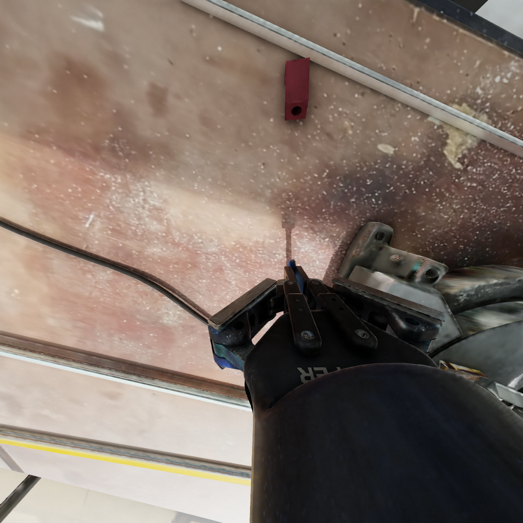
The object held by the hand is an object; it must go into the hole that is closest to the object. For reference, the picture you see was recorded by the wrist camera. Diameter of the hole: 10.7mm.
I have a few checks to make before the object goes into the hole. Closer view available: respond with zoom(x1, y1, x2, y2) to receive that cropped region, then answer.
zoom(200, 50, 430, 280)
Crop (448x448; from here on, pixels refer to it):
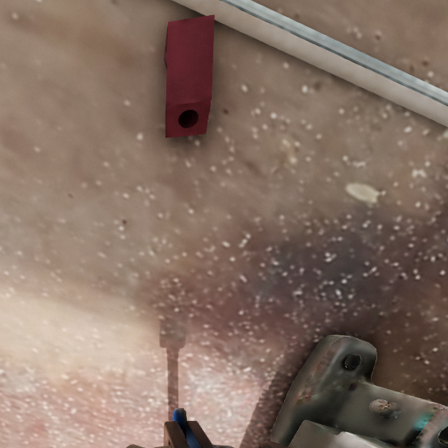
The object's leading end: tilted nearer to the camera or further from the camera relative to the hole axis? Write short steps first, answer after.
If it were straight, the object would be seen about 92° from end-on
It's seen about 86° from end-on
Its back end leans 92 - 86 = 6° nearer to the camera, so its leading end points further from the camera
So: Further
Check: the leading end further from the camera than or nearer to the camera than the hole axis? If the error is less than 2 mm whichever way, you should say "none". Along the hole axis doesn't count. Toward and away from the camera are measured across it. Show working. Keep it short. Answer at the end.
Leading end at (179, 408), hole at (188, 119)
Gap along the axis ≈ 156.1 mm
Pushed straight in, it lands at (188, 119)
Its miss has a component of 0.1 px nearer to the camera
Scale that way ≈ 1.69 px/mm
Offset = 0.1 / 1.69 = 0.1 mm
So: none
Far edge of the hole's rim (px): (188, 128)
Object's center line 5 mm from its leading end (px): (179, 417)
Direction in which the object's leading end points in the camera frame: [-0.02, -1.00, 0.06]
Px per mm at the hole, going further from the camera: 1.7
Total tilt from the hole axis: 7°
